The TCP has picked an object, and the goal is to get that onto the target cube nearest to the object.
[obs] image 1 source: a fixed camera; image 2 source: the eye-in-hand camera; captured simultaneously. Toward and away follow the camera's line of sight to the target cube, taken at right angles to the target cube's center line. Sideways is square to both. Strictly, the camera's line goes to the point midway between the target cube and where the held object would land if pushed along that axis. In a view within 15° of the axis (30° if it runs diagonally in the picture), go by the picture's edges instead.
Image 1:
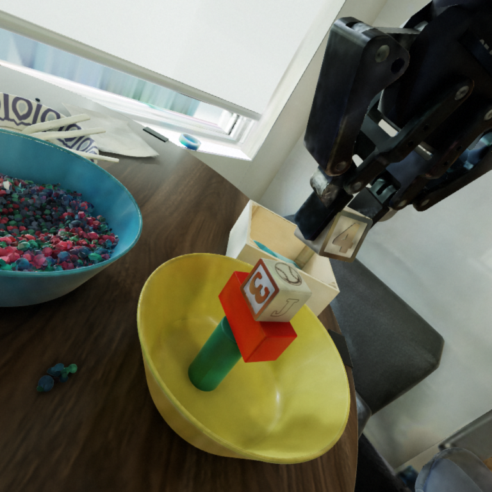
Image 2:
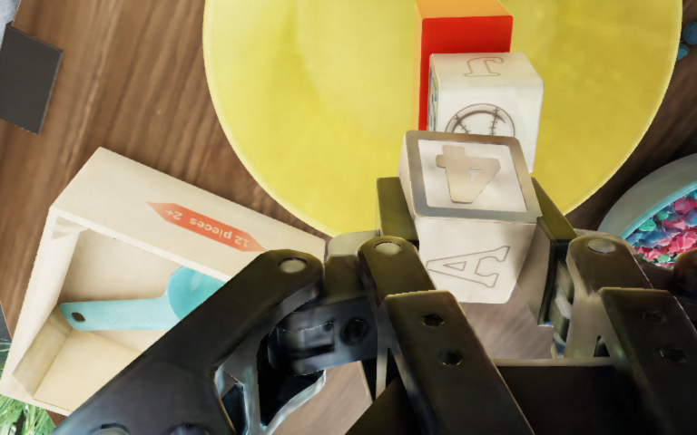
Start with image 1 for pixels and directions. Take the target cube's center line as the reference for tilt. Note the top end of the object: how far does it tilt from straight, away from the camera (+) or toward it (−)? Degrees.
7°

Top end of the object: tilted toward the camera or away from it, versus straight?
Away

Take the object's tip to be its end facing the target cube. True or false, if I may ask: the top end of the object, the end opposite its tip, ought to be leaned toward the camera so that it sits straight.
True

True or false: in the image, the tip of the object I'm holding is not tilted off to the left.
True

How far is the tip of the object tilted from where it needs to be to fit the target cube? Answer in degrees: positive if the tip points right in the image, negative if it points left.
+13°

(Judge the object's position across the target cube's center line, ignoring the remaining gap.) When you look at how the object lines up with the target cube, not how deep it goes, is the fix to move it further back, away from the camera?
No

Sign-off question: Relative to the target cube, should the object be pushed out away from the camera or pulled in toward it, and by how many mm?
In toward the camera, 12.1 mm

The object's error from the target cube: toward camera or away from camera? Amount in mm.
Away from camera, 12.1 mm.

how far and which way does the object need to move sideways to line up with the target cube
6.7 mm left

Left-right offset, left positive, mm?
-6.7 mm

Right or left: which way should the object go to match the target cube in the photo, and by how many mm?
Left, 6.7 mm
